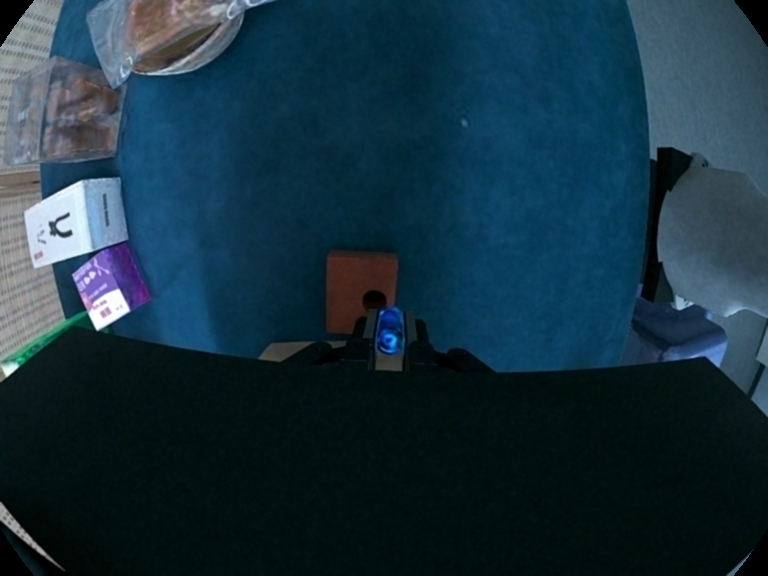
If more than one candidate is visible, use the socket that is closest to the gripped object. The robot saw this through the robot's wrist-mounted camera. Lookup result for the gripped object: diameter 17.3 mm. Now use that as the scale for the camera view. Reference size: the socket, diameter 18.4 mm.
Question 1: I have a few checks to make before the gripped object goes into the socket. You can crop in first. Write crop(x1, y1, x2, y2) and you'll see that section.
crop(320, 270, 420, 370)
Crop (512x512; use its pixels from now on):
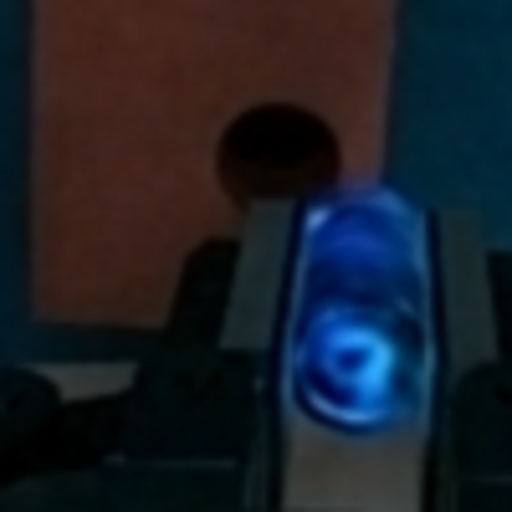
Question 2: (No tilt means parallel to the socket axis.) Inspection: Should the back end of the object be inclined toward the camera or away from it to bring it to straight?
The back end should be inclined 4° away from the camera.
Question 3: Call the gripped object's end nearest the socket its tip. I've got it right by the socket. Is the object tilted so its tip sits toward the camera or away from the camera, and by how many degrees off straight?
Tip away from the camera, 4°
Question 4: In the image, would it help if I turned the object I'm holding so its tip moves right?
No
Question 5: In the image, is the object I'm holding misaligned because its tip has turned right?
Yes
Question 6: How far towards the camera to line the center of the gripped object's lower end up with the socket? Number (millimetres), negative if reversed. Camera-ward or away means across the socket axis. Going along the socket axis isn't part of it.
3.2
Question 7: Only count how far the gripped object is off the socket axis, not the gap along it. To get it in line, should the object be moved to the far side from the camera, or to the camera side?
To the camera side, 3.2 mm.
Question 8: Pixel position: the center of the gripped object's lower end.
(363, 246)
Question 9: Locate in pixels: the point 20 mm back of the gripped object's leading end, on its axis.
(361, 303)
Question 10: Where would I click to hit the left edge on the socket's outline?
(214, 168)
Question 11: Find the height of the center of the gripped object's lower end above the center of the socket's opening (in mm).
25.2
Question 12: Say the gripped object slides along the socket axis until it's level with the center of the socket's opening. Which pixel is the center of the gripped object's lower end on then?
(353, 177)
